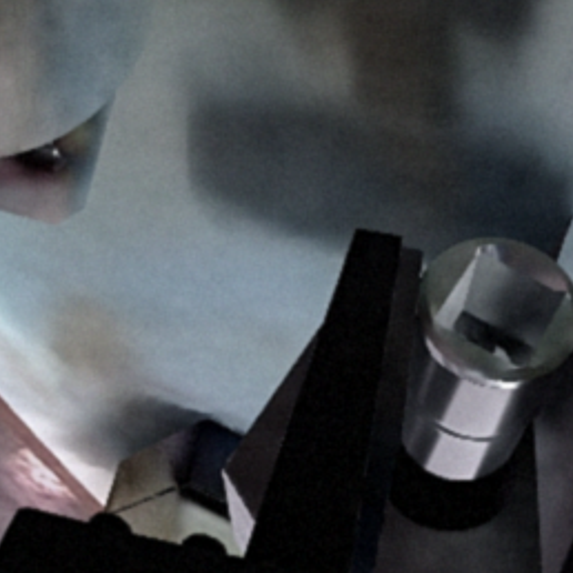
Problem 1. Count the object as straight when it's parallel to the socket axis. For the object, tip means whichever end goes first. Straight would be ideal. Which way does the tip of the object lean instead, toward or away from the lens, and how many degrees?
Away from the lens, 5°
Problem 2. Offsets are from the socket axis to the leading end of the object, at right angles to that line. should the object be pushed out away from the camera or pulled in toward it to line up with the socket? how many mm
pulled in toward the camera, 3.5 mm
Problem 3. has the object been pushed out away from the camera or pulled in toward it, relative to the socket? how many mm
pushed out away from the camera, 3.5 mm
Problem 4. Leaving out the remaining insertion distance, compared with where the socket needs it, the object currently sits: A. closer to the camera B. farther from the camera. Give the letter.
B
